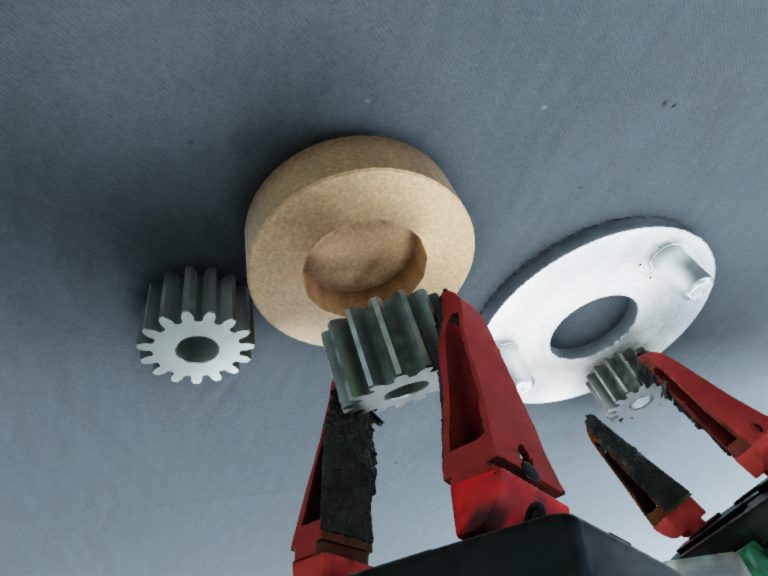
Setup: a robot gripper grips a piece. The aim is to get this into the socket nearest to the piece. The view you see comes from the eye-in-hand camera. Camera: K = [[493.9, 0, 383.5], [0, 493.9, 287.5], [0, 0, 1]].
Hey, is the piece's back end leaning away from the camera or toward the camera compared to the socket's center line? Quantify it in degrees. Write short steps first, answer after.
If it were straight, the piece would be seen about 49° from end-on
It's seen about 69° from end-on
Its back end leans 69 - 49 = 20° away from the camera, so its leading end points toward the camera
Final answer: Away, 20°
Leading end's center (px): [381, 320]
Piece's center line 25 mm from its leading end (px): [405, 390]
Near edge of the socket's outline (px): [350, 222]
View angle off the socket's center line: 43°
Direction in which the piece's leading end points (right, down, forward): [-0.31, -0.86, 0.41]
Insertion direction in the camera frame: [-0.23, -0.67, 0.71]
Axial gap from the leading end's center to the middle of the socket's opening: 25.0 mm
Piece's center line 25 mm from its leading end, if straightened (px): [400, 379]
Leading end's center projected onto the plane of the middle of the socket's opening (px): [366, 272]
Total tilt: 21°
